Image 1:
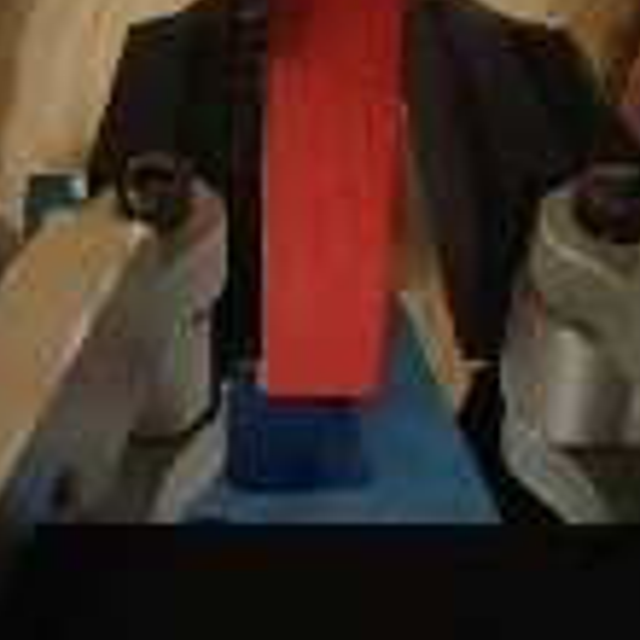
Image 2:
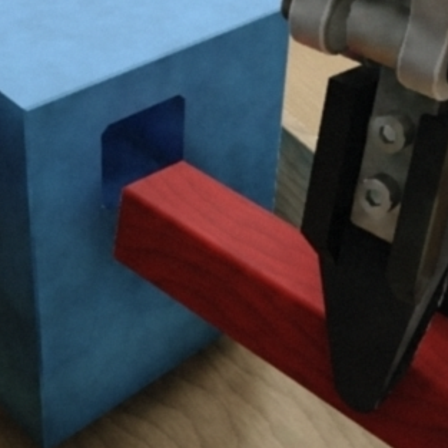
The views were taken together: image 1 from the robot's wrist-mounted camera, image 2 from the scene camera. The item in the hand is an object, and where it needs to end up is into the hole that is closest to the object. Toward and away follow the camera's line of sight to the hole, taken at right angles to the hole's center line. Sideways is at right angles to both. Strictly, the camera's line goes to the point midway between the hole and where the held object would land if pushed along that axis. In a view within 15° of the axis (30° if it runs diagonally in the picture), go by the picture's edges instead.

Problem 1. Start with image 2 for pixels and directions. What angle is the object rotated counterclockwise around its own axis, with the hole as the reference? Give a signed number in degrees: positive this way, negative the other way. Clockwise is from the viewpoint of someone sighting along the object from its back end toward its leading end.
-8

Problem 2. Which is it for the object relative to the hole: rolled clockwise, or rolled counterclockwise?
clockwise

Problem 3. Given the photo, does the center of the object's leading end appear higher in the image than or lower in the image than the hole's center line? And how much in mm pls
lower, 8.6 mm

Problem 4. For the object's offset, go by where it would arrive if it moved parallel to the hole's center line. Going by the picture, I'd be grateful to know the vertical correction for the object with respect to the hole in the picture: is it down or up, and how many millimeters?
Up, 8.6 mm

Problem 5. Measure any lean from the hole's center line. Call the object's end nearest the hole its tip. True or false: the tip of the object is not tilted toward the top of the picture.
True

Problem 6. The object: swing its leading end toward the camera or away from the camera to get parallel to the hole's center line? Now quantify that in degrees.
away, 5 degrees

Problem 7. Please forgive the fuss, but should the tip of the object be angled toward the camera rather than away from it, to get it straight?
No
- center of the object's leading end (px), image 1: x=318, y=360
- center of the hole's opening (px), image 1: x=291, y=432
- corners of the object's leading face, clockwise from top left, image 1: x=258, y=321, x=369, y=321, x=385, y=403, x=260, y=403
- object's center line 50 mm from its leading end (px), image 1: x=330, y=63
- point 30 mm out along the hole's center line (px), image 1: x=319, y=264
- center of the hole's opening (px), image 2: x=144, y=152
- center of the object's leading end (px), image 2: x=145, y=206
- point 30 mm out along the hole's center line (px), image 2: x=245, y=225
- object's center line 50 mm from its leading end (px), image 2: x=345, y=334
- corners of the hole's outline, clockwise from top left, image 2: x=100, y=128, x=185, y=91, x=182, y=173, x=102, y=213
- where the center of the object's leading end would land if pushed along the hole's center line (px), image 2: x=124, y=191
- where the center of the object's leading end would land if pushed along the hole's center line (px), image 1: x=312, y=393

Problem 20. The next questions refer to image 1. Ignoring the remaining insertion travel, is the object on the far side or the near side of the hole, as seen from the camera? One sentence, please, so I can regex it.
It is on the far side.
